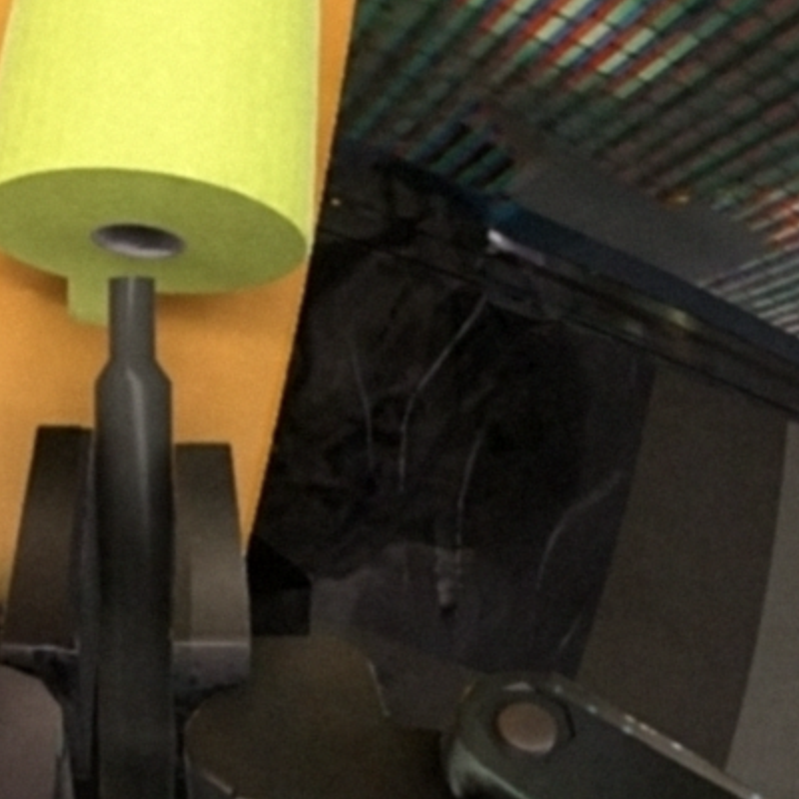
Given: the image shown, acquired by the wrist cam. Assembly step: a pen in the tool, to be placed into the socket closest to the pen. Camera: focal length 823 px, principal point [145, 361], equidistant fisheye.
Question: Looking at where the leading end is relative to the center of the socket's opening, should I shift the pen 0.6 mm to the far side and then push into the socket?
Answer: No. Swing the pen's tail end 7.3 degrees left and 11.1 degrees to the near side, pivoting on its leading end. Then make that move, and guide it straight in.
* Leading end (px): [131, 278]
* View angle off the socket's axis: 69.7 degrees
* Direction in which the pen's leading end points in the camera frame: [-0.01, -1.00, 0.01]
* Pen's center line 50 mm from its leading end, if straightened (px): [83, 683]
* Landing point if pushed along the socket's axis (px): [136, 239]
